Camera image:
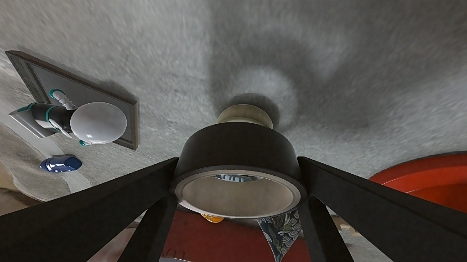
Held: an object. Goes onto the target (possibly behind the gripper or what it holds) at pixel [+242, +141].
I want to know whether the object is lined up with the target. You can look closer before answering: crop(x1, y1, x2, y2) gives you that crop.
crop(180, 90, 330, 240)
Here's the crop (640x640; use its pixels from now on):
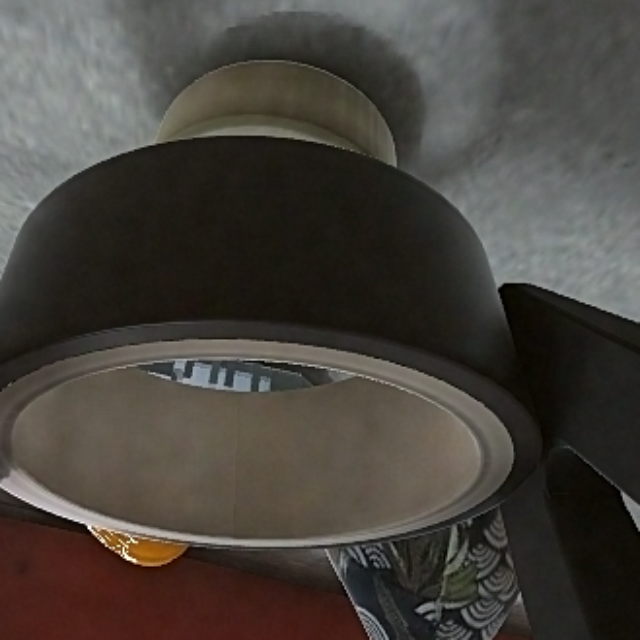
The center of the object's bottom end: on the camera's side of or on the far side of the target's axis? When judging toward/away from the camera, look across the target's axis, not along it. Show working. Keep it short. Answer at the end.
Leading end at [246, 305], target at [264, 220]
Gap along the axis ≈ 14.0 mm
Pushed straight on, it lands at [261, 210]
Its miss has a component of 9.7 px towards the camera
Scale that way ≈ 5.54 px/mm
Offset = 9.7 / 5.54 = 1.8 mm
Answer: camera's side
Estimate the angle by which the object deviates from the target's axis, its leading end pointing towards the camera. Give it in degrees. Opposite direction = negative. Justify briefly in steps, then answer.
If it were straight, the object would be seen about 55° from end-on
It's seen about 57° from end-on
Its rear end leans 57 - 55 = 2° away from the camera, so its leading end points towards the camera
Answer: 2
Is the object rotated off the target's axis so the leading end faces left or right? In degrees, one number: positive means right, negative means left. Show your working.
Leading end at [246, 305]
10 mm back along its center line: [243, 395]
If it were straight, that would be at [232, 393]
The difference has a component of 11.1 px right
At about 10.62 px/mm, that's 11.1 / 10.62 = 1.0 mm
Its rear end leans asin(1.0 / 10) = 6° that way, so its leading end points left
Answer: -6
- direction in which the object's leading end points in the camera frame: [0.05, -0.71, 0.71]
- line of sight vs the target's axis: 47°
